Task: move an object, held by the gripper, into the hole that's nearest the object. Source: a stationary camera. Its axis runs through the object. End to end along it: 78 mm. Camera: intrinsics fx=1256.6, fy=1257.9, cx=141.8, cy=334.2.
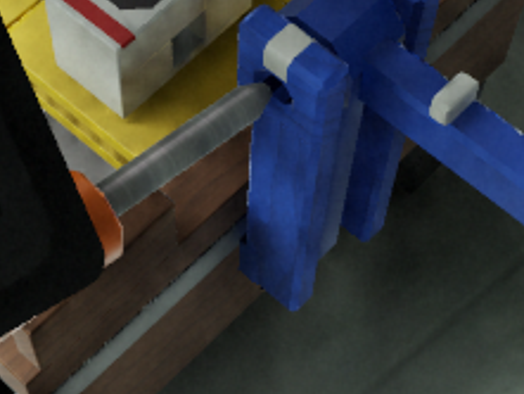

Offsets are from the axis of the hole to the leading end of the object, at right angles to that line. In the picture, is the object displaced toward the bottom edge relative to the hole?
No
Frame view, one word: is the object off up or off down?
up
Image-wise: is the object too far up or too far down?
Too far up
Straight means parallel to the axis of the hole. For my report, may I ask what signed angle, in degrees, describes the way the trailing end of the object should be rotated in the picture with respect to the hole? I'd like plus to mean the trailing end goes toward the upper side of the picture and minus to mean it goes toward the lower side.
-6°
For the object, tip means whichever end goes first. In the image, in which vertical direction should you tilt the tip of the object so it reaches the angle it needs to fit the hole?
Up
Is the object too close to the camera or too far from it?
Too close
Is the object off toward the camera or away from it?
toward
